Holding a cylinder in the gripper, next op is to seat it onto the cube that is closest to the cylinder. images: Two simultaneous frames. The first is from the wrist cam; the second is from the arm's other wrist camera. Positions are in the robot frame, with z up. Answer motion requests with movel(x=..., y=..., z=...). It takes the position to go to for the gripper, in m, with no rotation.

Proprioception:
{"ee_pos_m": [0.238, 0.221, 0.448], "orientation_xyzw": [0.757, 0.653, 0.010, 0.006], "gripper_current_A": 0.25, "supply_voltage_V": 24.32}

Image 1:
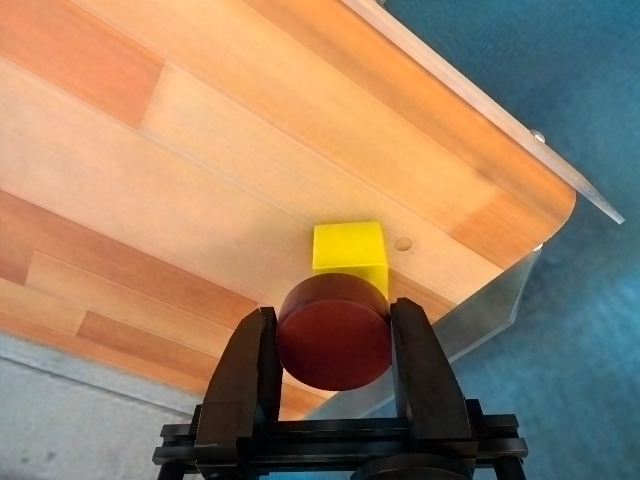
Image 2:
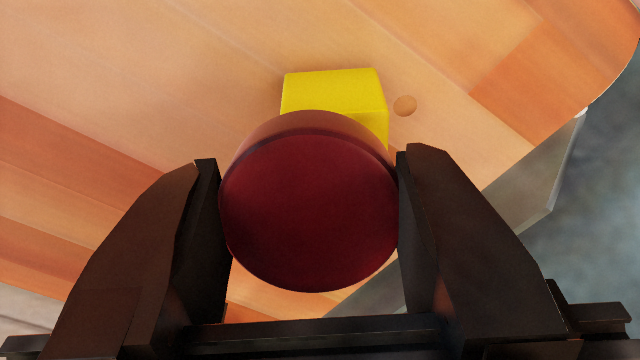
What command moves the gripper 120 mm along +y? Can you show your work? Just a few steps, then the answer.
Now at [0.238, 0.221, 0.448]
Move by [0.000, 0.120, 0.000]
x: 0.238 + 0.000 = 0.238
y: 0.221 + 0.120 = 0.341
z: 0.448 + 0.000 = 0.448
=> movel(x=0.238, y=0.341, z=0.448)
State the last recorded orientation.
[0.757, 0.653, 0.010, 0.006]
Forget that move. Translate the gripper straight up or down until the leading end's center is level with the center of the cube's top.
movel(x=0.238, y=0.221, z=0.433)
